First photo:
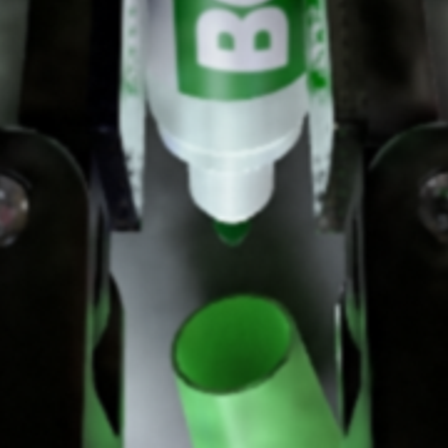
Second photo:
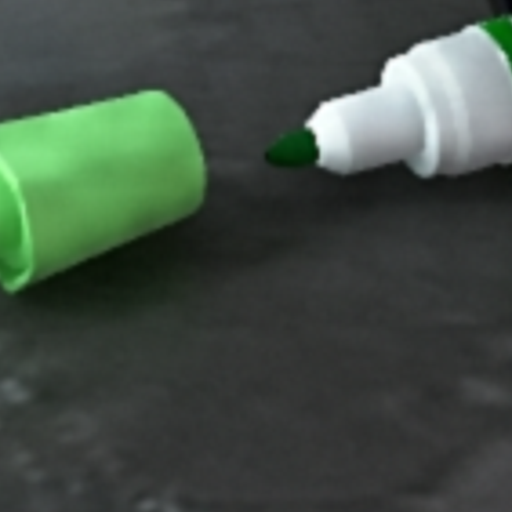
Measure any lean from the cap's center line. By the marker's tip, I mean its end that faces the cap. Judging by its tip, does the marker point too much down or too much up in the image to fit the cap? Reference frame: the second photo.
up

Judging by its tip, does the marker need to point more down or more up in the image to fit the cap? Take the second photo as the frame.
down

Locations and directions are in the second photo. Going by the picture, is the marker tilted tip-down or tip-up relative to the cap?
tip-up

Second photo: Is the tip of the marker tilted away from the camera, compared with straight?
Yes

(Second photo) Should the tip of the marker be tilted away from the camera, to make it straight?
No

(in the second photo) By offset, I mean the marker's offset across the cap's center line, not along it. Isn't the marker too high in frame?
No
